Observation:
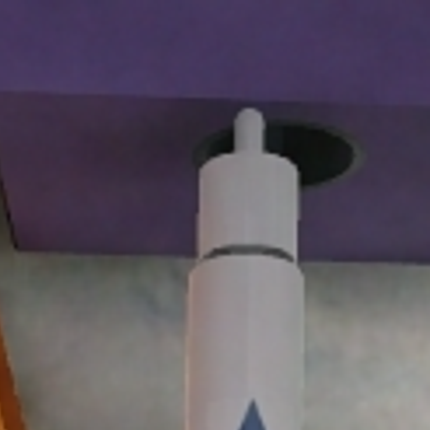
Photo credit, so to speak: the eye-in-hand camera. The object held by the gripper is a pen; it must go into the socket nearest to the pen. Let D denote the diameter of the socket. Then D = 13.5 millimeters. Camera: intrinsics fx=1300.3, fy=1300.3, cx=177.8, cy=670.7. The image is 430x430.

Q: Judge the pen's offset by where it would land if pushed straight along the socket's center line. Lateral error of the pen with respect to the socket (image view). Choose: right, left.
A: Left
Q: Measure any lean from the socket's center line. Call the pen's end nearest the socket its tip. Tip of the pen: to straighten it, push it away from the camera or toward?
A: Toward
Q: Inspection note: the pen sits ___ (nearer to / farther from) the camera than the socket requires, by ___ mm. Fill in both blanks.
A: Nearer to, 11.8 mm
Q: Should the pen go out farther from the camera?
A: Yes
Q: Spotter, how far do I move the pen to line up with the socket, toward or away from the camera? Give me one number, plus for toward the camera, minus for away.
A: -11.8 mm
